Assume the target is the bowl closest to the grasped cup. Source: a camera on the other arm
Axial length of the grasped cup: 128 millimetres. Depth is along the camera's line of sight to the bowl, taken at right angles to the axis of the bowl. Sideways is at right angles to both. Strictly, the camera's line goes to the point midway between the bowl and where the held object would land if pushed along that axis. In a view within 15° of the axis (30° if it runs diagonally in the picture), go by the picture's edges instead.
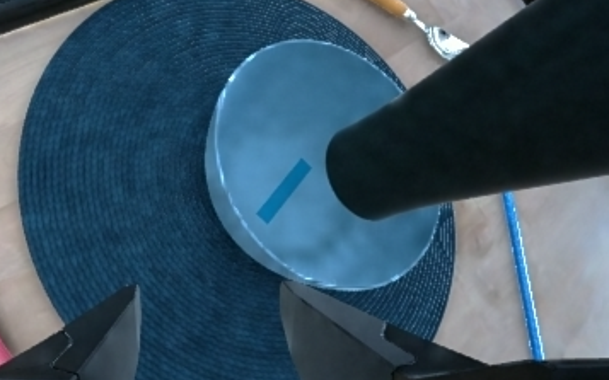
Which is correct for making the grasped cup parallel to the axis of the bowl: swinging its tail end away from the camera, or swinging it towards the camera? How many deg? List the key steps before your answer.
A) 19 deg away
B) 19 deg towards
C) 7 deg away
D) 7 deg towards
If it were straight, the grasped cup would be seen about 47° from end-on
It's seen about 54° from end-on
Its tail end leans 54 - 47 = 7° away from the camera, so its leading end points towards the camera
Answer: D

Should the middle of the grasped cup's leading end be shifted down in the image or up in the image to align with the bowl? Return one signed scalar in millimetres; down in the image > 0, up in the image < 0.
-16.9

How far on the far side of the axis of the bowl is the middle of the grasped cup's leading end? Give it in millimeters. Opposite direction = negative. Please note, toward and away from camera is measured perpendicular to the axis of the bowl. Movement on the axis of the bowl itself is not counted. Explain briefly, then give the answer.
Leading end at (360, 174), bowl at (337, 156)
Gap along the axis ≈ 4.6 mm
Pushed straight in, it lands at (354, 177)
Its miss has a component of 4.9 px away from the camera
Scale that way ≈ 1.2 px/mm
Offset = 4.9 / 1.2 = 4.1 mm
Answer: 4.1
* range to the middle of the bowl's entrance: 27.0 cm
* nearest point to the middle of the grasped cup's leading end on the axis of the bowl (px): (342, 153)
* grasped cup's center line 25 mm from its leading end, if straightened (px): (392, 159)
